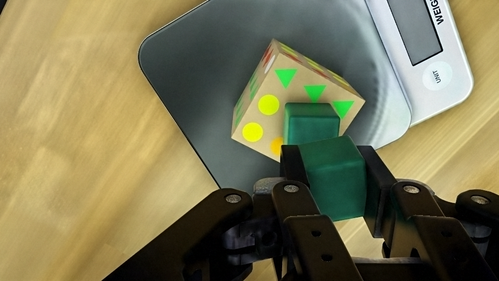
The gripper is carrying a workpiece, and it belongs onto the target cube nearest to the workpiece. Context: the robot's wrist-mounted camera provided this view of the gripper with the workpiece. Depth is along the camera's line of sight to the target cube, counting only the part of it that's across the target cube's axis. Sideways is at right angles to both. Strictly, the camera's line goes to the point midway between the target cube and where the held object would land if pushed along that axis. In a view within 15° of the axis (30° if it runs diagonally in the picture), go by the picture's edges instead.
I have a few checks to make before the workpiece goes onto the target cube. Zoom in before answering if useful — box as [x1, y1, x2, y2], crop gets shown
[240, 80, 380, 220]
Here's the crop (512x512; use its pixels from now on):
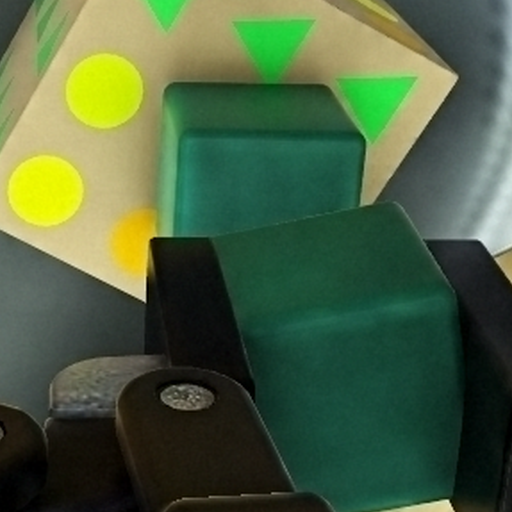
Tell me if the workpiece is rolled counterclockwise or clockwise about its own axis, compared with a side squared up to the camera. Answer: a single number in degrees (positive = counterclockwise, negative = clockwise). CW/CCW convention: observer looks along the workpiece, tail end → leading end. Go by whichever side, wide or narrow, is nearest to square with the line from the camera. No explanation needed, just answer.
-10
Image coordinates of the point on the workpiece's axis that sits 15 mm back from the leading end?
[329, 371]
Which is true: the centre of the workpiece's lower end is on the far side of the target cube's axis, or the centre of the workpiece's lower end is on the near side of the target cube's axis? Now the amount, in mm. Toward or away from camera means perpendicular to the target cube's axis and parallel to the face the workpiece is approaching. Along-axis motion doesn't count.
1 mm to the far side
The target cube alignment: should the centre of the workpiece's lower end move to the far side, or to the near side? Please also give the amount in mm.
1 mm to the near side
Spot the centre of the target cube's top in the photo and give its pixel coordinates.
[267, 223]
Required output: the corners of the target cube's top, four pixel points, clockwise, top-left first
[181, 134], [369, 137], [350, 307], [171, 304]
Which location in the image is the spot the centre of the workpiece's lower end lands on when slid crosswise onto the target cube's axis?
[303, 308]
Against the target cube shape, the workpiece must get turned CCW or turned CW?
CW
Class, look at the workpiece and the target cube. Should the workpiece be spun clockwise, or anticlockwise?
clockwise
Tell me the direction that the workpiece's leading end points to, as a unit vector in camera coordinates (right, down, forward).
[0.01, -0.39, 0.92]
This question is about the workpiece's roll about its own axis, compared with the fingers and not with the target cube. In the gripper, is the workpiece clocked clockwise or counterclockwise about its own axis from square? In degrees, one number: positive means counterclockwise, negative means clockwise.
13
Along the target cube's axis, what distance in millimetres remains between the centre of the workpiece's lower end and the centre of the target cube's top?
27 mm
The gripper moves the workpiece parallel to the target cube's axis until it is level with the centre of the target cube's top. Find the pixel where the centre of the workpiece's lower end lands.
[270, 225]
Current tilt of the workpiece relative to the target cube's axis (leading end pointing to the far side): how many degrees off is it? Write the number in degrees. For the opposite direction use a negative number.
0
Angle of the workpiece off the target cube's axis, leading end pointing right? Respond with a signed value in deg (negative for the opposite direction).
1
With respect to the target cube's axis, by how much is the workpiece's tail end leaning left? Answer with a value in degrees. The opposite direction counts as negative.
1
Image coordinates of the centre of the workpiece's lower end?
[306, 311]
